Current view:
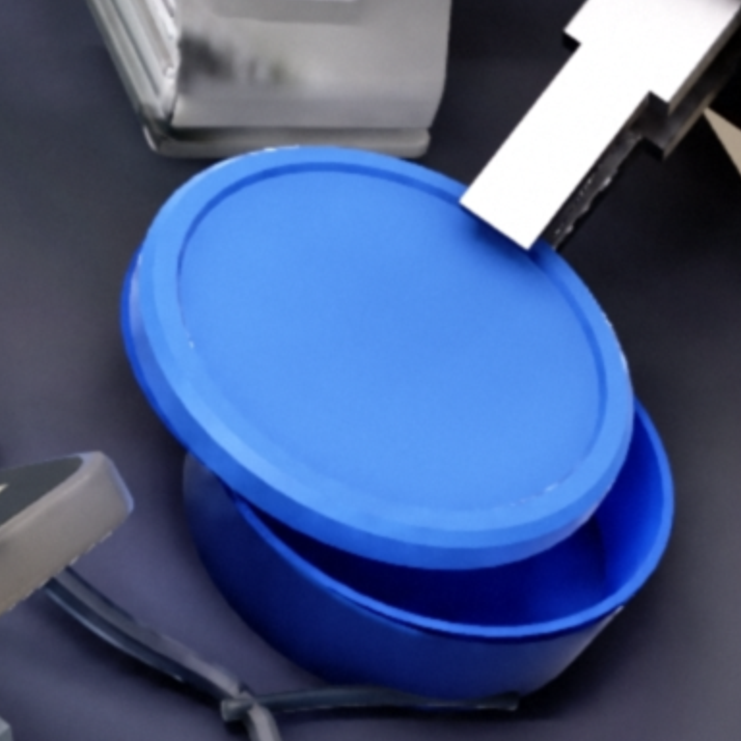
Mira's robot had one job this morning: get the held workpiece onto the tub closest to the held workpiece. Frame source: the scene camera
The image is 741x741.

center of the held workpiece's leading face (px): (383, 359)
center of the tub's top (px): (441, 437)
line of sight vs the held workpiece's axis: 48°
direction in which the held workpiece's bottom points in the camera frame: [-0.40, 0.67, 0.63]
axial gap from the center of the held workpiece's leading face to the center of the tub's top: 1.1 mm
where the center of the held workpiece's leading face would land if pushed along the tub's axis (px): (381, 363)
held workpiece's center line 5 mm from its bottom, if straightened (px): (391, 340)
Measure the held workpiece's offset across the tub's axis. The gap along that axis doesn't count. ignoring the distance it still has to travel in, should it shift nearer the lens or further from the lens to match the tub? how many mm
nearer the lens, 11.6 mm
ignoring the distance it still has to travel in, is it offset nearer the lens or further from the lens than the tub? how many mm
further from the lens, 11.6 mm
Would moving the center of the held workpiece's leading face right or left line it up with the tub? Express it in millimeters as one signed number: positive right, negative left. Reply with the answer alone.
15.4
